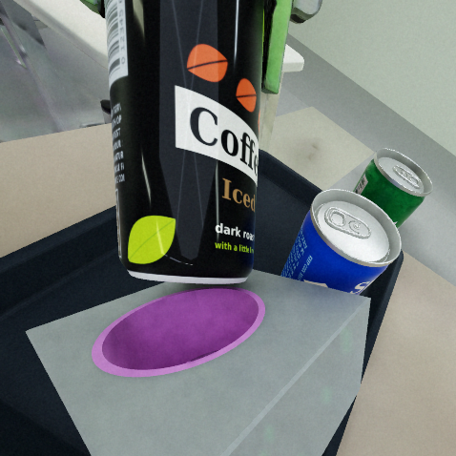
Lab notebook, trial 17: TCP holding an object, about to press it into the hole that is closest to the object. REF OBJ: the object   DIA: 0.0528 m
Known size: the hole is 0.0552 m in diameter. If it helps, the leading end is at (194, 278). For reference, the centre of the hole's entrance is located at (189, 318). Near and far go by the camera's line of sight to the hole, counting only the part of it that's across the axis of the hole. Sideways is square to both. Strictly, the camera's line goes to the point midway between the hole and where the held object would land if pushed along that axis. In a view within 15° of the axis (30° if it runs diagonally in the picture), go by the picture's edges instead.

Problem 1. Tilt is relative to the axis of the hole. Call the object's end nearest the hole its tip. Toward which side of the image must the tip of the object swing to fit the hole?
Right
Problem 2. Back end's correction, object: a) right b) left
b
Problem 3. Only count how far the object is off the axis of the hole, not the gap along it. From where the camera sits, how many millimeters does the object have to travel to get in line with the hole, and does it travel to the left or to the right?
6.7 mm, to the left
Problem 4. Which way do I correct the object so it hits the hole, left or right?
left
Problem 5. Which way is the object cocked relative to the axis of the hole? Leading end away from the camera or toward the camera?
toward
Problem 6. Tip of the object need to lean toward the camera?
No
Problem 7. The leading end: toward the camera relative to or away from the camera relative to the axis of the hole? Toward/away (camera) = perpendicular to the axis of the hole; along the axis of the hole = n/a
away
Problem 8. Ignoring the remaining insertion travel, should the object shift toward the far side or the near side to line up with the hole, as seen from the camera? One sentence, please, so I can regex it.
It should shift toward the near side.
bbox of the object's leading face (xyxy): [129, 273, 246, 284]
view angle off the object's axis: 85°
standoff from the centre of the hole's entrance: 8.6 mm
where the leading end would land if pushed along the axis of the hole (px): (199, 294)
